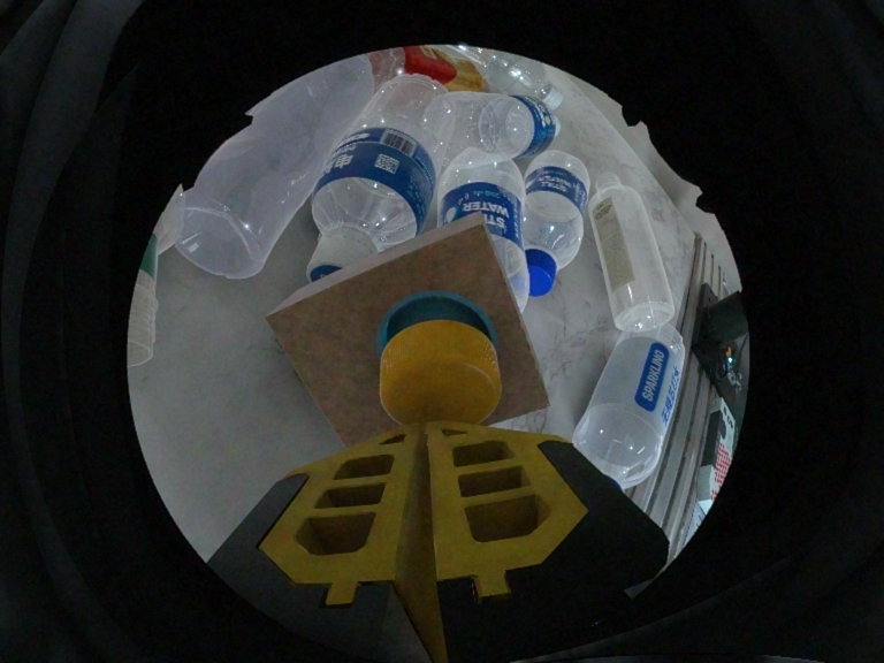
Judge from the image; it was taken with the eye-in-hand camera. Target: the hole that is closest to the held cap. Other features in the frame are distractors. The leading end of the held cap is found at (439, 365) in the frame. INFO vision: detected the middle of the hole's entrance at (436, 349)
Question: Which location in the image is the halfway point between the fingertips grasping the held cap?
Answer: (428, 432)
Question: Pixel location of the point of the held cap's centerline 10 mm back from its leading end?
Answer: (440, 394)
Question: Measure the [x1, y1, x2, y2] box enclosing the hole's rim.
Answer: [381, 296, 491, 395]
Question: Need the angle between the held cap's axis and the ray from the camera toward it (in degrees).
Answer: 44 deg
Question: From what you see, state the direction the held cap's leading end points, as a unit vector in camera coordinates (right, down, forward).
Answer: [-0.05, -0.63, 0.78]
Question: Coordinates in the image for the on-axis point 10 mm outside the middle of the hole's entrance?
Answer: (432, 365)
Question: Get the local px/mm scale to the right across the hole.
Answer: 3.4
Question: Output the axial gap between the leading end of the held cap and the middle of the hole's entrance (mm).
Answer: 14 mm
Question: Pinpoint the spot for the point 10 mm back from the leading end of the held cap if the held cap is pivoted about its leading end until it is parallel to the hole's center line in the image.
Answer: (435, 386)
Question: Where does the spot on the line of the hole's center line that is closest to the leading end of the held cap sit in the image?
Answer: (431, 372)
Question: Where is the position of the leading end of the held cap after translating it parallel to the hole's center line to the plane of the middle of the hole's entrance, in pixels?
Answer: (443, 343)
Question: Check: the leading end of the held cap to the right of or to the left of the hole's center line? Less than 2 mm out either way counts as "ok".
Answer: ok
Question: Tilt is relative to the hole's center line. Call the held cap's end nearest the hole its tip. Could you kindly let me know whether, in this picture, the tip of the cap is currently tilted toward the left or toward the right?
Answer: The tip is tilted toward the left.
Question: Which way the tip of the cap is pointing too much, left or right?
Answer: It points too much to the left.
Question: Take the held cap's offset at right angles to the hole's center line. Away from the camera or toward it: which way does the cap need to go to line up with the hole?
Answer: away
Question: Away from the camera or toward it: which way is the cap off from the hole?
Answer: toward
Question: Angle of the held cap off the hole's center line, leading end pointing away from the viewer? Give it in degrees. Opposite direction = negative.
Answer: -13
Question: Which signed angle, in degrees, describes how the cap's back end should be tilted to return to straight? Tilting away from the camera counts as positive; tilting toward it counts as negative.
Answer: -13°
